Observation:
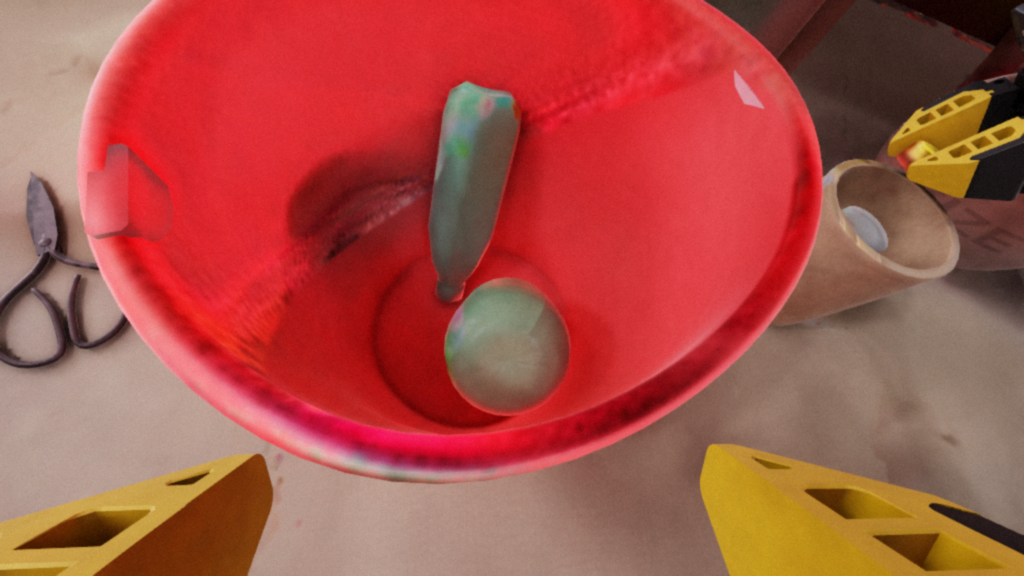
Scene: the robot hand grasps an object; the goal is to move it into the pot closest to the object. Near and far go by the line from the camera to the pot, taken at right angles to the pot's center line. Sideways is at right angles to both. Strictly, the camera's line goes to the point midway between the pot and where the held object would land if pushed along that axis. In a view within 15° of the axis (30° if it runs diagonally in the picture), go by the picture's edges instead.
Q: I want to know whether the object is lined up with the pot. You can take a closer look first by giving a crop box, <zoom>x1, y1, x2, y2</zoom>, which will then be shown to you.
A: <zoom>710, 70, 960, 320</zoom>
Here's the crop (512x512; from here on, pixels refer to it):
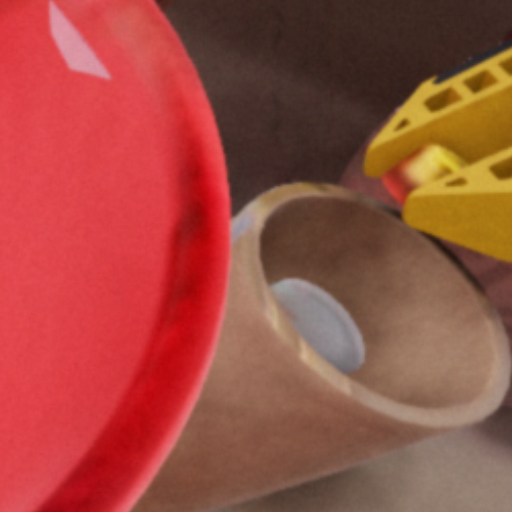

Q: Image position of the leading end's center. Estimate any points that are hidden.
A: [411, 198]

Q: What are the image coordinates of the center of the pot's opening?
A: [377, 295]

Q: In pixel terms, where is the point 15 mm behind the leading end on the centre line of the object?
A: [453, 171]

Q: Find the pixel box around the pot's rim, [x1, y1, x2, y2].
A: [260, 194, 496, 408]

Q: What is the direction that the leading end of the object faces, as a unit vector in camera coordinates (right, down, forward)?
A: [-0.33, 0.50, 0.80]

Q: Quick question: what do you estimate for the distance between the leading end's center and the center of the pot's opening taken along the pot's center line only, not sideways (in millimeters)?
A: 28.6 mm

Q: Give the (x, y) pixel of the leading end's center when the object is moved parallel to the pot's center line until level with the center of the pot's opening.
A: [345, 241]

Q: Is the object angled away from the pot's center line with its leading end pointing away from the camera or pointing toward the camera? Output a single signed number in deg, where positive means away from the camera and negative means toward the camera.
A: -13

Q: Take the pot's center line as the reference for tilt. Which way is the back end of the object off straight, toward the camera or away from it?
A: Away from the camera, by 13°.
